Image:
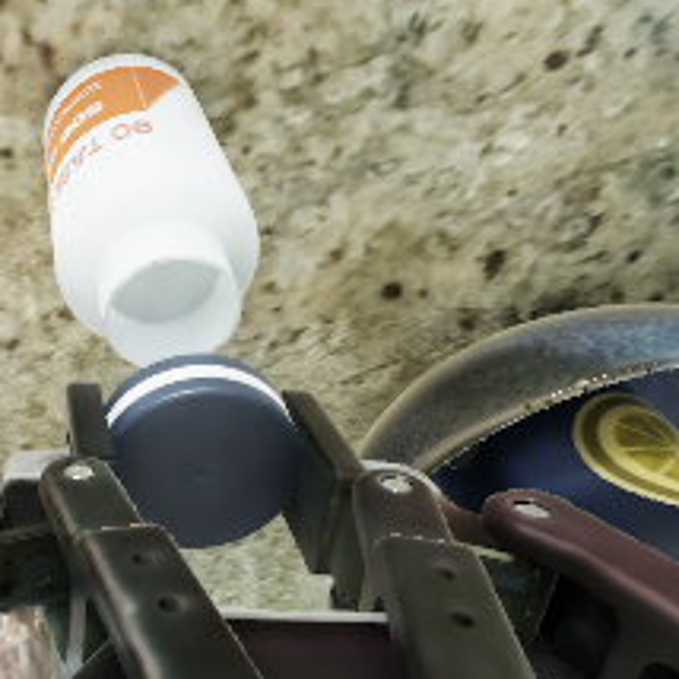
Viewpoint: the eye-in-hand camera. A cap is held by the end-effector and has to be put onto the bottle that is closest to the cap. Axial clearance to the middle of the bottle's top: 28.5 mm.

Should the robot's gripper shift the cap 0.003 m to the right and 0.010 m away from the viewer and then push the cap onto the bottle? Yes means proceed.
No. That move goes the wrong way. Swing the cap's back end 10° away from the viewer, pivoting on its leading end. Shift the cap 0.003 m to the right and 0.010 m toward the viewer. Then guide it straight on.
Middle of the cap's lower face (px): [190, 435]
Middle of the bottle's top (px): [172, 315]
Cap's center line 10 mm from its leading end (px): [197, 463]
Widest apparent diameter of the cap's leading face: 192 px
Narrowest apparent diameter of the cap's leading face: 154 px
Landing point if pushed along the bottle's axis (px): [168, 352]
